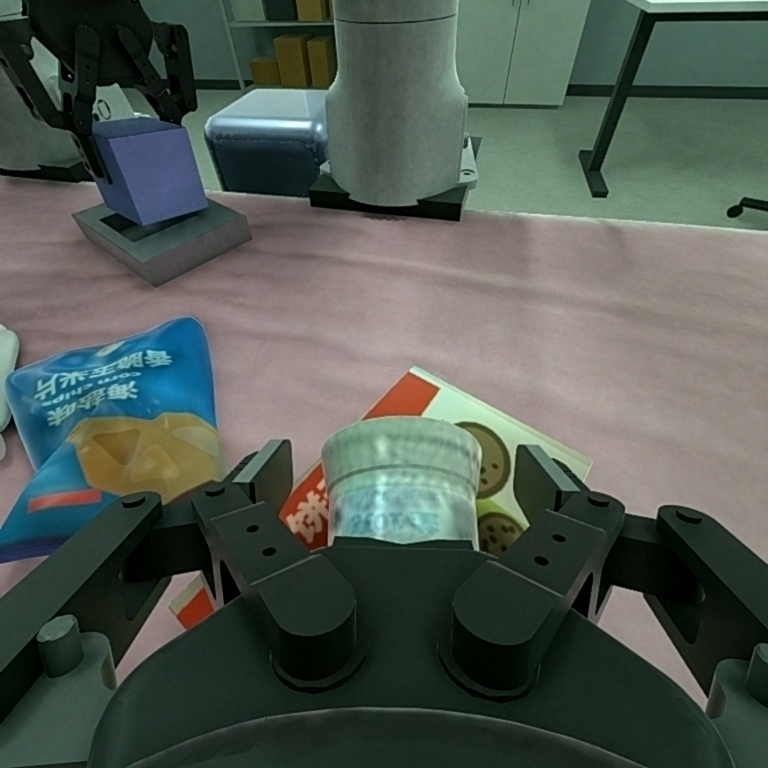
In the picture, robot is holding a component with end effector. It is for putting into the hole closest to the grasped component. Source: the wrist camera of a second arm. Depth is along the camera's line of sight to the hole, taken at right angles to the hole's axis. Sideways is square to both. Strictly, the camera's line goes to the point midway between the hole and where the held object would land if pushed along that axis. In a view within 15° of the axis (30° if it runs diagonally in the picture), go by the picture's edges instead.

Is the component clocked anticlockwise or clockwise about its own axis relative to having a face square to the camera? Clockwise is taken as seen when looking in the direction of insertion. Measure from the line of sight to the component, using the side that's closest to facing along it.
anticlockwise
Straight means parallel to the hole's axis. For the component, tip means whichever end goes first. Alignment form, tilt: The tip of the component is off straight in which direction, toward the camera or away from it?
The tip is off straight by 3.6° toward the camera.
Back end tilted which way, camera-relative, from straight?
Away from the camera.
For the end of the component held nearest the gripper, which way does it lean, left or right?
right
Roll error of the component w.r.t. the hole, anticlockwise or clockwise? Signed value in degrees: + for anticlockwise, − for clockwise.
+1.0
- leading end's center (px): [158, 207]
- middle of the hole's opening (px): [149, 217]
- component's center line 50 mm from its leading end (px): [137, 149]
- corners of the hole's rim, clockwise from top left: [98, 219], [162, 195], [199, 214], [133, 242]
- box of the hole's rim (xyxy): [98, 195, 199, 242]
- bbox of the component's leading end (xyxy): [106, 191, 209, 227]
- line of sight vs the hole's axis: 68.5 degrees
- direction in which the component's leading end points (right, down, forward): [-0.02, 0.73, 0.69]
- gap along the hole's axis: 6.3 mm
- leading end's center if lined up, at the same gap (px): [145, 210]
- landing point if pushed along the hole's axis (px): [161, 214]
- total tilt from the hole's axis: 6.7 degrees
